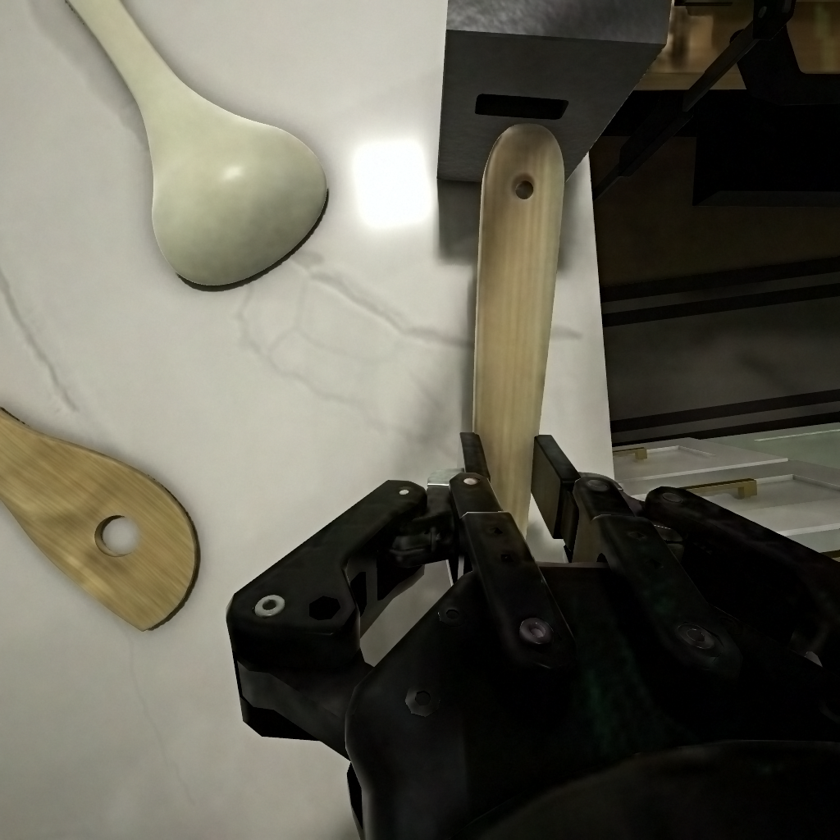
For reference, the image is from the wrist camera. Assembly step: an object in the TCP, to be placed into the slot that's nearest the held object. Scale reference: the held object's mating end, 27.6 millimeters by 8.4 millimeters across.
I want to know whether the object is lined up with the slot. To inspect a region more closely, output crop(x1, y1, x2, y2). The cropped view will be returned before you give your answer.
crop(360, 20, 810, 470)
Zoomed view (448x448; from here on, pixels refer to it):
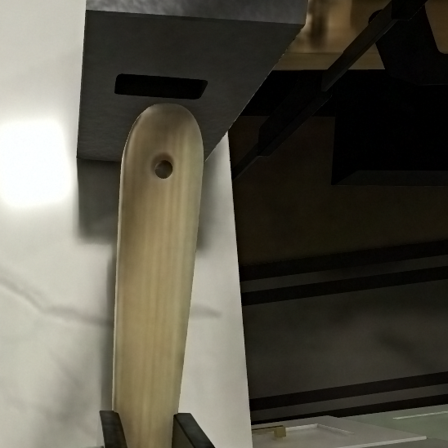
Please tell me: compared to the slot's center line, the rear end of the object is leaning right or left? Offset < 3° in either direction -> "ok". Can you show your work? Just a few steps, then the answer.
Leading end at (166, 107)
50 mm back along its center line: (153, 259)
If it were straight, that would be at (153, 257)
The difference has a component of 0.4 px right
At about 2.87 px/mm, that's 0.4 / 2.87 = 0.1 mm
Its rear end leans asin(0.1 / 50) = 0° that way
Answer: ok
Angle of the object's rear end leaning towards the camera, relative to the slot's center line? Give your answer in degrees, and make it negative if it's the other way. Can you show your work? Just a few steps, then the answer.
If it were straight, the object would be seen about 62° from end-on
It's seen about 66° from end-on
Its rear end leans 66 - 62 = 4° farther from the camera, so its leading end points closer to the camera
Answer: -4
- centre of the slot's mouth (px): (159, 87)
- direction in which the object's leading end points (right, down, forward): [0.05, -0.98, -0.17]
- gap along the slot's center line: 7.7 mm
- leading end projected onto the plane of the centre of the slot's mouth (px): (168, 83)
